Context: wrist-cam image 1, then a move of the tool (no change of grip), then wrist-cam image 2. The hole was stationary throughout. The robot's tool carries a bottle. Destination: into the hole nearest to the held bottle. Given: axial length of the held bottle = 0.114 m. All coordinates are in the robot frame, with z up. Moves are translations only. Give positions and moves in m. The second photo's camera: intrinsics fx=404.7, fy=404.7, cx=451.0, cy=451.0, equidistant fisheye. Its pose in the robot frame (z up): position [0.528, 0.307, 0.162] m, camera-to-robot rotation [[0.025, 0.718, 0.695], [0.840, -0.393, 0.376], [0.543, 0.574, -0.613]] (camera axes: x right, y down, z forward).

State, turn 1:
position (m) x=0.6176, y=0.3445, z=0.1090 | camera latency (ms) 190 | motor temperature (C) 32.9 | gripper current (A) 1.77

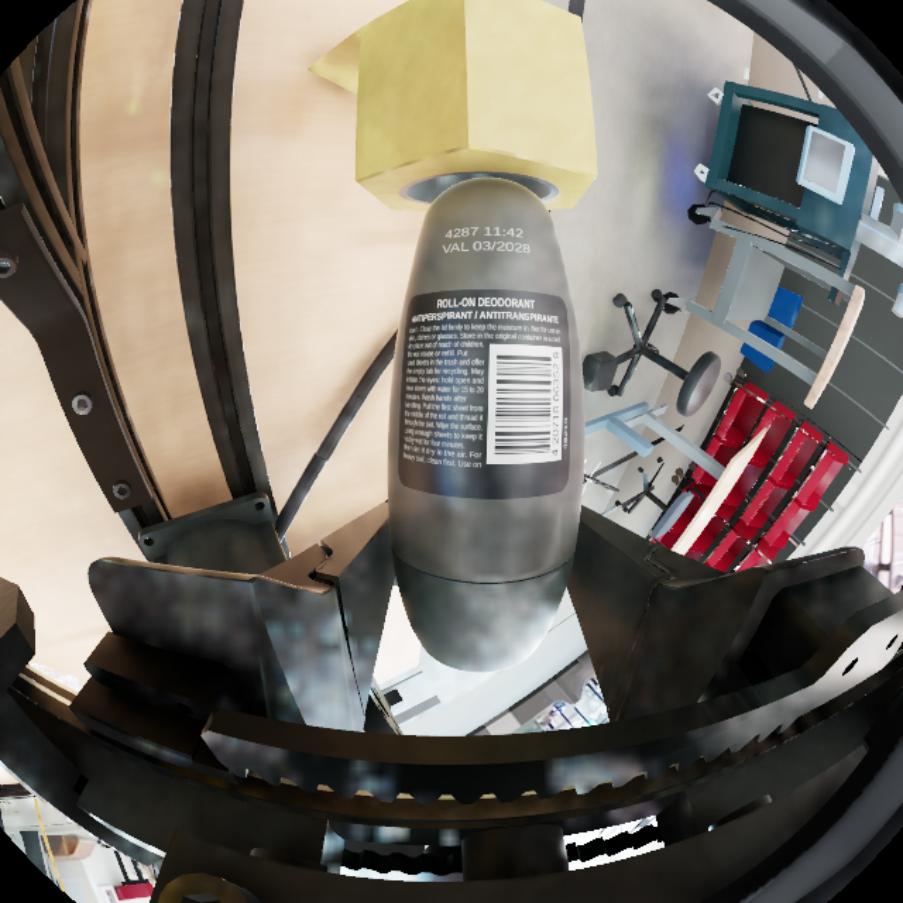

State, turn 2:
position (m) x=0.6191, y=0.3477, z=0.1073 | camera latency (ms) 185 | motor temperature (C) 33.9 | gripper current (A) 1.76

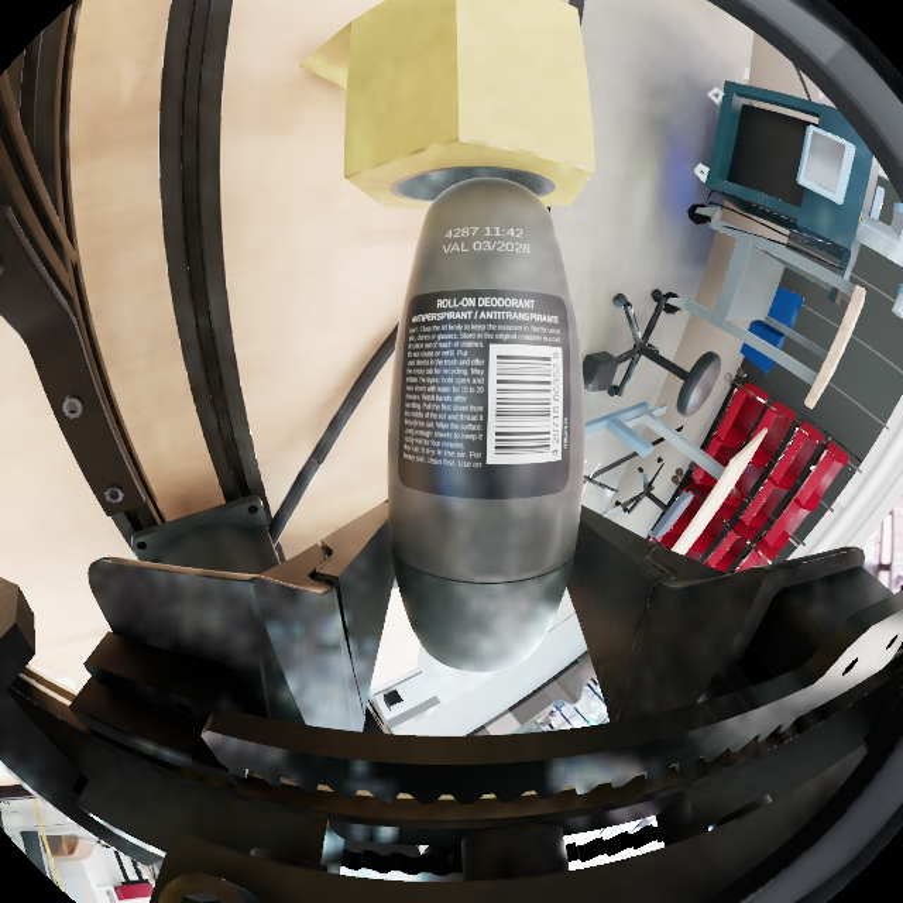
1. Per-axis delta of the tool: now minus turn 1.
x=0.0015, y=0.0032, z=-0.0017

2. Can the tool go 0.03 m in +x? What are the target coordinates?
x=0.6491, y=0.3477, z=0.1073
